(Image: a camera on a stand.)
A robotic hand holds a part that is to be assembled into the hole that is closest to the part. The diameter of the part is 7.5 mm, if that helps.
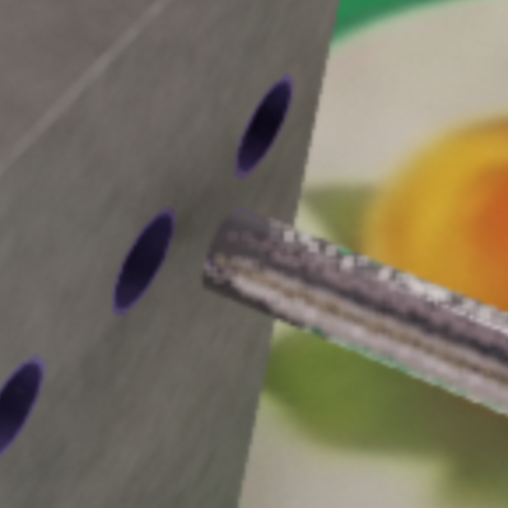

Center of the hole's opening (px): (143, 261)
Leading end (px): (223, 248)
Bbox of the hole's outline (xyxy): [114, 214, 171, 308]
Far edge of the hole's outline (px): (157, 268)
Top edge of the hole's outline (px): (168, 214)
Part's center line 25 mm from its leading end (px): (507, 363)
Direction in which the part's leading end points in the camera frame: [-0.82, -0.37, 0.44]

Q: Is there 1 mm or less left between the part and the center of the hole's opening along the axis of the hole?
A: No
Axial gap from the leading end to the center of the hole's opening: 4.8 mm
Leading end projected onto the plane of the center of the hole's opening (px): (174, 223)

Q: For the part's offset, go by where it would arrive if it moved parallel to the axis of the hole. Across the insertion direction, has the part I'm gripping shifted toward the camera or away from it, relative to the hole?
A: It has shifted away from the camera.

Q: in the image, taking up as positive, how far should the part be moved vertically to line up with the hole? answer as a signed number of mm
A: -4.1 mm

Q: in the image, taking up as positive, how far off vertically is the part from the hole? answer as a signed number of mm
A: +4.1 mm

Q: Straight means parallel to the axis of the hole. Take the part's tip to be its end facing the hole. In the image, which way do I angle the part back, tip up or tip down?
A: Tip up
